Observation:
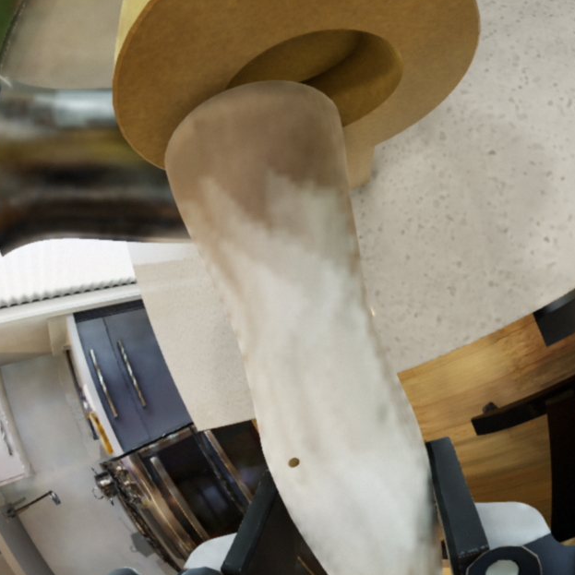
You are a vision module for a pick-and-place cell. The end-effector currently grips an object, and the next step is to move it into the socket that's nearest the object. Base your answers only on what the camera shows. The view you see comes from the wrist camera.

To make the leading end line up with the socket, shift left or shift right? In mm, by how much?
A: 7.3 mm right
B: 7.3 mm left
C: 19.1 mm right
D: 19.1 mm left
C

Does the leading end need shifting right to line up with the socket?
yes

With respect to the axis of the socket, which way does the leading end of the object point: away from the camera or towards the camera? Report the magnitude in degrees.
towards, 2°

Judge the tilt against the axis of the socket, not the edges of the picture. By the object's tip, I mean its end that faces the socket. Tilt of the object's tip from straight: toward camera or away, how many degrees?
Toward, 2°

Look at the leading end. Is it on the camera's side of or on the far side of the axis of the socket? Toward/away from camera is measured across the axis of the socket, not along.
far side

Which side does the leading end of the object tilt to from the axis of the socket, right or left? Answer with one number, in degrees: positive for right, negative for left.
0
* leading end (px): x=245, y=128
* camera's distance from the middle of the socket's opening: 8.3 cm
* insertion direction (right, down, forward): [-0.29, -0.96, 0.03]
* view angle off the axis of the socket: 54°
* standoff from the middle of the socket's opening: 1.8 mm
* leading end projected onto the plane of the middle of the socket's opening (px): x=244, y=122
